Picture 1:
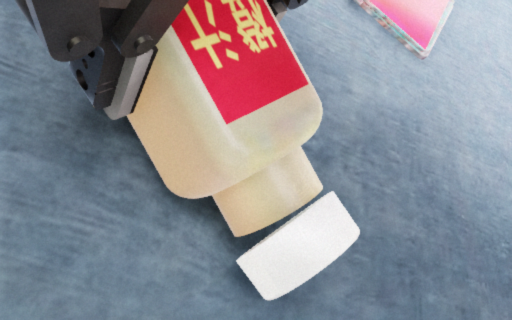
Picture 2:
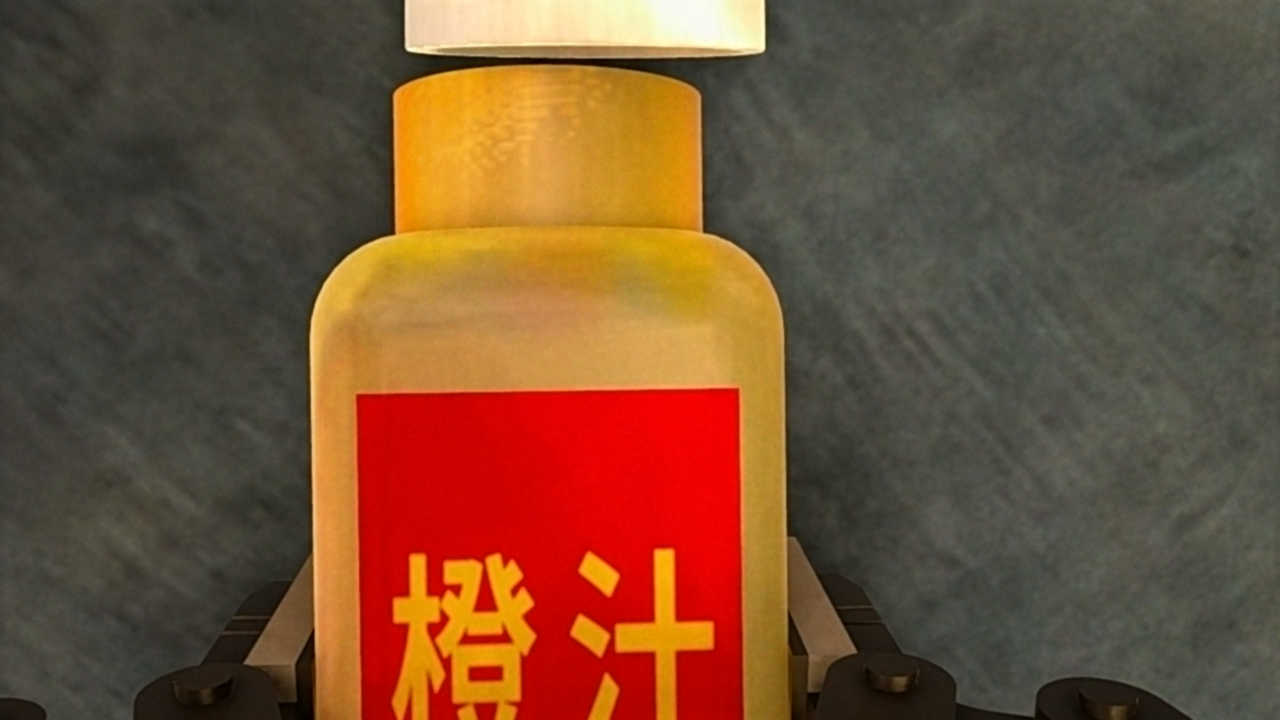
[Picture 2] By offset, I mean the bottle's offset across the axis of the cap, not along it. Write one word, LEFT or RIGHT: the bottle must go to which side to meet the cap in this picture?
RIGHT

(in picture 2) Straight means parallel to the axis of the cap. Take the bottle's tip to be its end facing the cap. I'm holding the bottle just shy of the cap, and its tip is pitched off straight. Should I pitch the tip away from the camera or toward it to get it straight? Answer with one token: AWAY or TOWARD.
TOWARD

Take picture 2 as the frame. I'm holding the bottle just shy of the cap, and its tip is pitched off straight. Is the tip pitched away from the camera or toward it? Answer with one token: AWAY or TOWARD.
AWAY

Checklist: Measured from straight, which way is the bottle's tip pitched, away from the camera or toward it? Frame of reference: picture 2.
The tip is pitched 12° away from the camera.

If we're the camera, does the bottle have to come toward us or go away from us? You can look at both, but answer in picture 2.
toward us
